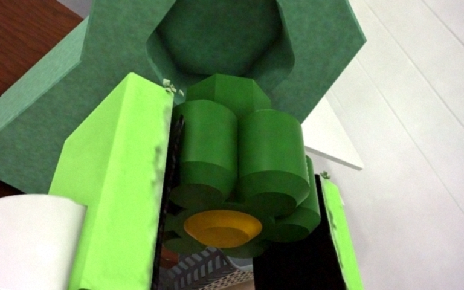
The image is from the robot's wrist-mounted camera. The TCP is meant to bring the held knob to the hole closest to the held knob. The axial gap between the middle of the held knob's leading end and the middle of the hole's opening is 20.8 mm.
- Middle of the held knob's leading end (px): (226, 105)
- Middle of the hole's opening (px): (222, 58)
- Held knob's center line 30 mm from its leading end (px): (223, 218)
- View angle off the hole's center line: 31.8°
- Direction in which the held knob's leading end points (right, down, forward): [0.01, -0.80, 0.60]
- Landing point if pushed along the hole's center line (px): (221, 59)
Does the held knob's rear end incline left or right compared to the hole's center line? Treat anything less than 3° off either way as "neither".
Left
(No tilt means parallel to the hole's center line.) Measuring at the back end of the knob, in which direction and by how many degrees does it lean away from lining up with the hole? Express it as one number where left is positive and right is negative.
+5.9°
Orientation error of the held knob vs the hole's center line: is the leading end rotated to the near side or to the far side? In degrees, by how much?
Near side, 7.6°
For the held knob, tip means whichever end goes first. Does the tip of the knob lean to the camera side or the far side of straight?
It leans to the camera side, by 7.6°.
